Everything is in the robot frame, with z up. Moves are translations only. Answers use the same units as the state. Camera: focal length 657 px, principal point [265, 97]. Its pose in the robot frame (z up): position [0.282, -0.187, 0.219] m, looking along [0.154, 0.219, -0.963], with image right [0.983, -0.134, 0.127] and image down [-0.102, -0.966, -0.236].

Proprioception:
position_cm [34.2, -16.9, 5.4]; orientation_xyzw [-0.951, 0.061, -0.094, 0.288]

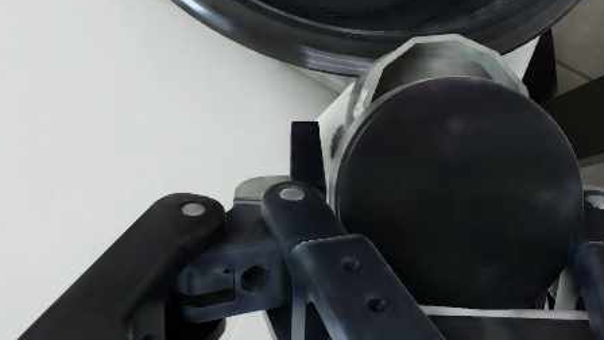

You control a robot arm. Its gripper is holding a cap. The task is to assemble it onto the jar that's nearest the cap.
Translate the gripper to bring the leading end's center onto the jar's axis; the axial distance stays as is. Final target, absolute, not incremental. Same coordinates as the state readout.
[35.1, -15.3, 5.4]

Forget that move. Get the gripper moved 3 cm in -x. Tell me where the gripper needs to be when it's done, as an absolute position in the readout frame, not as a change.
[31.2, -16.9, 5.4]
